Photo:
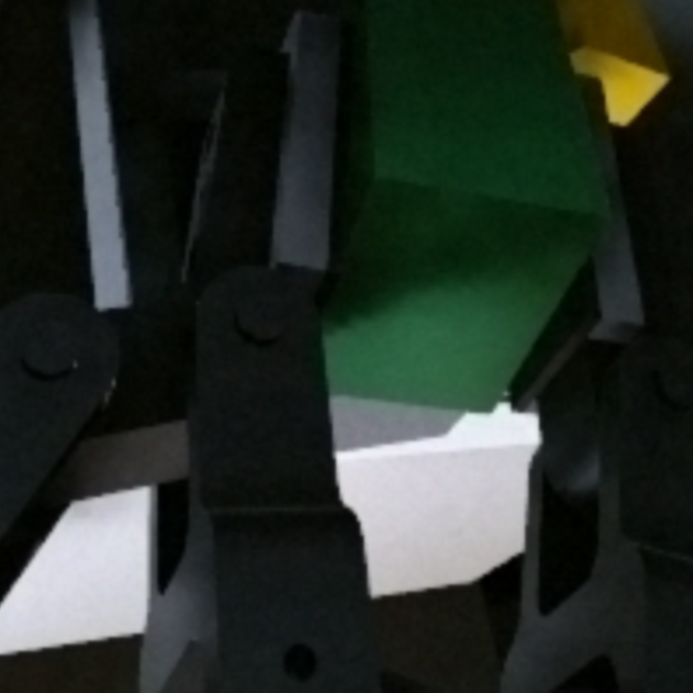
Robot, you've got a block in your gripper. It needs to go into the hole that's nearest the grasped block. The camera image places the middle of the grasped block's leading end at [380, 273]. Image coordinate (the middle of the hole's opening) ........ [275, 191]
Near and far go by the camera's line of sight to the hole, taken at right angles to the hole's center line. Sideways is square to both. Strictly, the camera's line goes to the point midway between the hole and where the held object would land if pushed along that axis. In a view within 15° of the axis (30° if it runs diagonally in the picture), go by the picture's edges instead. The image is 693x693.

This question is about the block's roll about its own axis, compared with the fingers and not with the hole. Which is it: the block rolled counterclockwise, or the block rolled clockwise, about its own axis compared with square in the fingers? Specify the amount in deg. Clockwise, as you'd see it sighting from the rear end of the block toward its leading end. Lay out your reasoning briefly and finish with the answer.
Across its leading end, its midline runs from [283, 257] to [474, 287]
Square in the fingers, that would run from [283, 256] to [474, 289]
So it's rolled about 1° counterclockwise
Answer: Counterclockwise, 1°

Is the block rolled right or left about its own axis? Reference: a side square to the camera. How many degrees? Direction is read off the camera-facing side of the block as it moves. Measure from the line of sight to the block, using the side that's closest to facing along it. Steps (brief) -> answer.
Across its leading end, its midline runs from [283, 257] to [474, 287]
Square to the camera, that would run from [291, 228] to [471, 318]
So it's rolled about 23° right
Answer: Right, 23°

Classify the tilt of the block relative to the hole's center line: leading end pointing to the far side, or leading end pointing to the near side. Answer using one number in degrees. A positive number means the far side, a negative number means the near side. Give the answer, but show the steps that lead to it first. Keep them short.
If it were straight, the block would be seen about 32° from end-on
It's seen about 43° from end-on
Its rear end leans 43 - 32 = 11° to the far side, so its leading end points to the near side
Answer: -11

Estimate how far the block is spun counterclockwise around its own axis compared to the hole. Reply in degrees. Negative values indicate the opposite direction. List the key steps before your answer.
Across its leading end, its midline runs from [283, 257] to [474, 287]
Matched to the hole, that would run from [285, 278] to [468, 267]
So it's rolled about 14° clockwise
Answer: -14

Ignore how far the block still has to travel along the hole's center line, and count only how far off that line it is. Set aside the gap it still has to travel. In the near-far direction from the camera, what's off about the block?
It's too near the camera.

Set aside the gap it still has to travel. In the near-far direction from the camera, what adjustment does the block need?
Move it farther from the camera.
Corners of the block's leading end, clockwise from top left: [284, 148], [459, 179], [492, 417], [280, 390]
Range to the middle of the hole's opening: 17.5 cm
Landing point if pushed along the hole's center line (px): [362, 299]
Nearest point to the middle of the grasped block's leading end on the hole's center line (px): [289, 161]
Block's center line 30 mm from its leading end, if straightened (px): [459, 154]
